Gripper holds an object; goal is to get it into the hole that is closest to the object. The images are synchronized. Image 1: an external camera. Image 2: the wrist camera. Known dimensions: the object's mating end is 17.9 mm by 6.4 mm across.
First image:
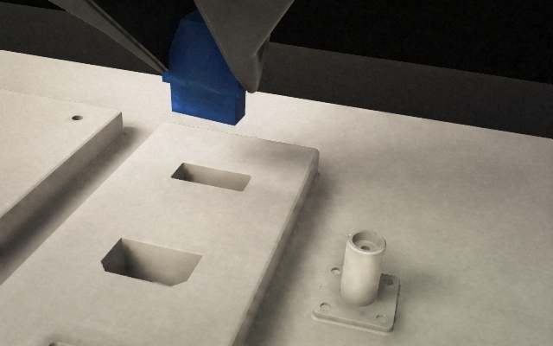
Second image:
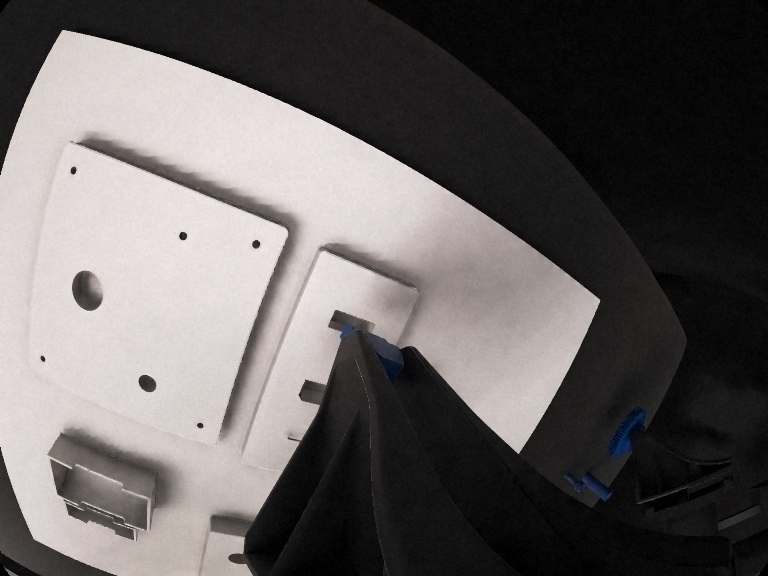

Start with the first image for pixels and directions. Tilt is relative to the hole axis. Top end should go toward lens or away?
away

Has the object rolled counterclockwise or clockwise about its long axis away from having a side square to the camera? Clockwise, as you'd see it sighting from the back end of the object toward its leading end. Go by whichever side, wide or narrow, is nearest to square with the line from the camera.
clockwise

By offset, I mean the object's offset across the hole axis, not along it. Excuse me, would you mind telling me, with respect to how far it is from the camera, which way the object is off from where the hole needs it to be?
Too far from the camera

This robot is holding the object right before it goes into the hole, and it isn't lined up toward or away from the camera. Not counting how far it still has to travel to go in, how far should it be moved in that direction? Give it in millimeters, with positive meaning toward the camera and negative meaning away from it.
+2 mm

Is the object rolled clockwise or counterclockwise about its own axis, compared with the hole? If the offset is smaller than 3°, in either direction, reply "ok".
clockwise
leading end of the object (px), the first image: [208, 113]
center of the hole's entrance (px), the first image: [211, 176]
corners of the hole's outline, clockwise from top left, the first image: [182, 161], [252, 175], [242, 191], [170, 177]
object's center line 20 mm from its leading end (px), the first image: [207, 39]
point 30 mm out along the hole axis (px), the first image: [210, 72]
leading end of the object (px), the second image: [362, 338]
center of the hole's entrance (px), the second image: [352, 325]
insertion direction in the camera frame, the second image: [-0.34, -0.25, 0.91]
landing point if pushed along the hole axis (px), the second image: [351, 322]
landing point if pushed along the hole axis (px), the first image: [209, 173]

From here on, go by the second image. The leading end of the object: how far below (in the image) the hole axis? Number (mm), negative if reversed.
-2

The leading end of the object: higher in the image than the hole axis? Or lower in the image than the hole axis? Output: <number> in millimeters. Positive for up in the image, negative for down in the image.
2
